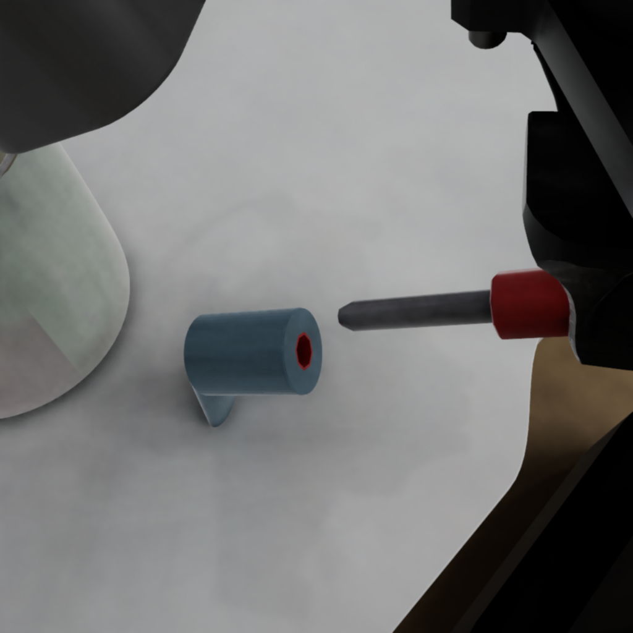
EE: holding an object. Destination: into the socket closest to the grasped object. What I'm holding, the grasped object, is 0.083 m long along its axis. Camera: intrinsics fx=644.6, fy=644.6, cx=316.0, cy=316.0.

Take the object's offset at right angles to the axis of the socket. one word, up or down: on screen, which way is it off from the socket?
up

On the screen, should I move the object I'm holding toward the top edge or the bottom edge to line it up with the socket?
bottom

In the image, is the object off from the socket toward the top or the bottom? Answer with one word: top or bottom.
top

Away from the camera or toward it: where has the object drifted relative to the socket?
Away from it

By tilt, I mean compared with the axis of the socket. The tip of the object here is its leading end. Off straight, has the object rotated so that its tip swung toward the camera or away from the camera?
Away from the camera
